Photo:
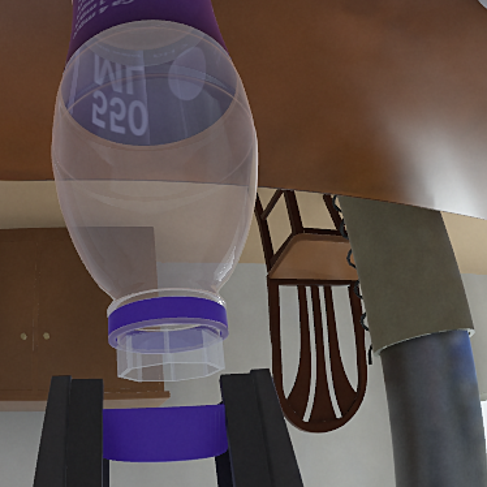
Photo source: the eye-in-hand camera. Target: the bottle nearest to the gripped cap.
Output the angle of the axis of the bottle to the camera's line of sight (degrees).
80

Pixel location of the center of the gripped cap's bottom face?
(161, 407)

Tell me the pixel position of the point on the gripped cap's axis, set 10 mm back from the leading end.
(163, 447)

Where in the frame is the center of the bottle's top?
(171, 372)

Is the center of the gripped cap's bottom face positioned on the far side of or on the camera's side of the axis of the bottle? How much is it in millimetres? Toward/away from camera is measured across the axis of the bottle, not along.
1.7 mm to the camera's side

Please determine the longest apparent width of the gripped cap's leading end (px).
132

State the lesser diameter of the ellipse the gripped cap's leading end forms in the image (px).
2

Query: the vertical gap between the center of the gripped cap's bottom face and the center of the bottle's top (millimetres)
8.8

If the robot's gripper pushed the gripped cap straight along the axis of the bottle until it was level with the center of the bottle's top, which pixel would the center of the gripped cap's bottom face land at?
(159, 372)

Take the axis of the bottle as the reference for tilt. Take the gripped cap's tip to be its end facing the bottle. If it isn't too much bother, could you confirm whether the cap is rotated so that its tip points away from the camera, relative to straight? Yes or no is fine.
No

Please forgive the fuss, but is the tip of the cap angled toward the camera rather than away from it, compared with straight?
Yes
